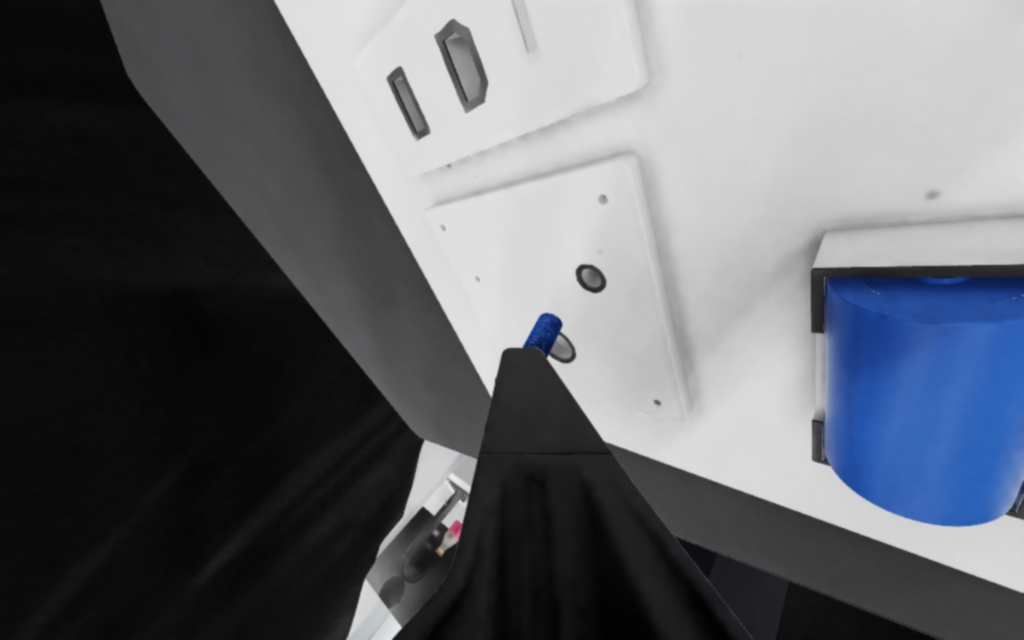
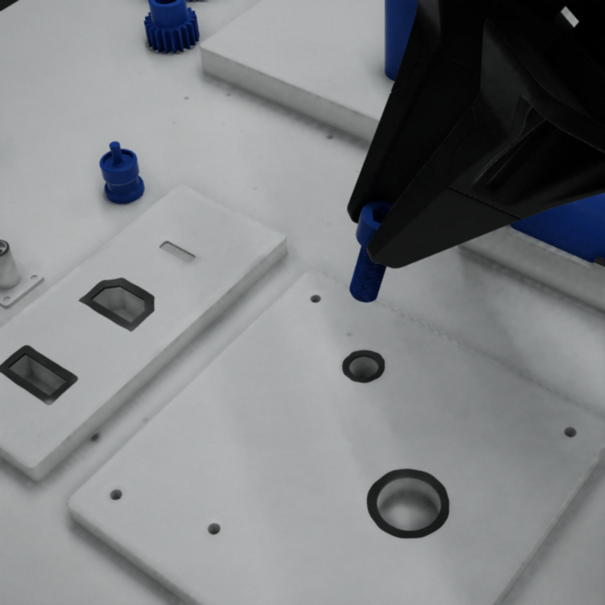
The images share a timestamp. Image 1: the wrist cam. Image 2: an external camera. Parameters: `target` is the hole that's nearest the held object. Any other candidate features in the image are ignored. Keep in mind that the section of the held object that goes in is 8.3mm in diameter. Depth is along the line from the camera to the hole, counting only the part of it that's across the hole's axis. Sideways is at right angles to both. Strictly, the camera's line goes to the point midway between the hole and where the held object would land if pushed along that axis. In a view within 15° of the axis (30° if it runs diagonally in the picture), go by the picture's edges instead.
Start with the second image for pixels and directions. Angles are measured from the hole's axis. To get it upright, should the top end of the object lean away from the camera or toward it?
toward
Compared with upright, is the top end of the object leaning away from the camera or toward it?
away
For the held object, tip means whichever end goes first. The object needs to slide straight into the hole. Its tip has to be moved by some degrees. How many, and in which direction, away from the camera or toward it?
2 degrees, away from the camera.
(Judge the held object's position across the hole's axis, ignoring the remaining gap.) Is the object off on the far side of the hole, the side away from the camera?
Yes
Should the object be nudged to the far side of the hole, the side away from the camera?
No
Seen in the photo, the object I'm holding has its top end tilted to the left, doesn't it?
No
